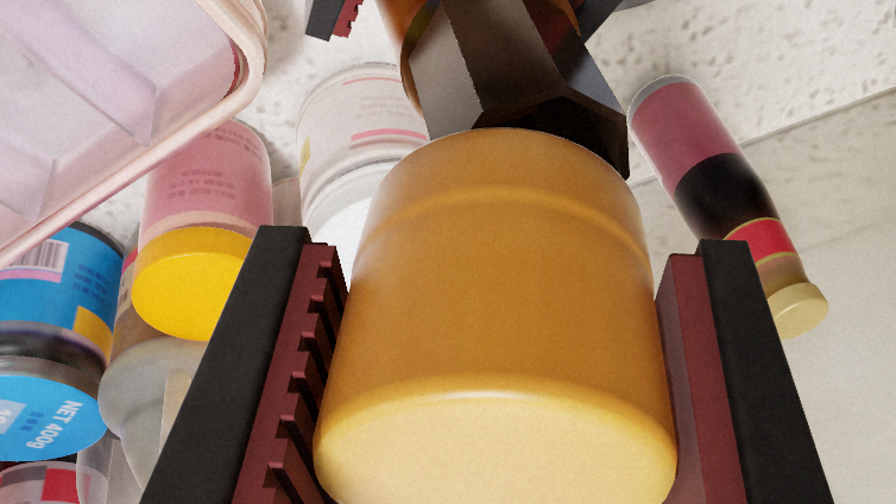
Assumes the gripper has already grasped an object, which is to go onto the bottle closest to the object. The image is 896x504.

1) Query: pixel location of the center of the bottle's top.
(539, 176)

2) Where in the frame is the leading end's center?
(505, 238)

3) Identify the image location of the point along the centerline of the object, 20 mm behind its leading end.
(499, 377)

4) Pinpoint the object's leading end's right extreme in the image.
(641, 212)

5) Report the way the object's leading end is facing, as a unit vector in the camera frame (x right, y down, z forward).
[0.02, -0.78, 0.62]

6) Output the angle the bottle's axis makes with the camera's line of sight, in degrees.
43.2

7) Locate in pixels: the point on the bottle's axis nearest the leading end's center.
(569, 250)

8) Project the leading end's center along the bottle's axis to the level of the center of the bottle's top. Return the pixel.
(479, 161)

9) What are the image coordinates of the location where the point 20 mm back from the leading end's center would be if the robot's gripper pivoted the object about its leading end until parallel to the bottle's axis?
(549, 372)

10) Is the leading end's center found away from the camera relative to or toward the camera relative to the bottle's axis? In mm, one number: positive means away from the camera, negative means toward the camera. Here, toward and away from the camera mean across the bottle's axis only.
-6

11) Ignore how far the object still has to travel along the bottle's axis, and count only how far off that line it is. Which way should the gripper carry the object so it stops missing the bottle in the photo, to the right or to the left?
It should carry it to the right.

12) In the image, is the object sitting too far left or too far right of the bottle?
Left

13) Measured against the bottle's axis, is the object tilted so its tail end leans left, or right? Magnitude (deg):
14.7° left

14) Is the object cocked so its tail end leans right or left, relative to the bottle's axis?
left
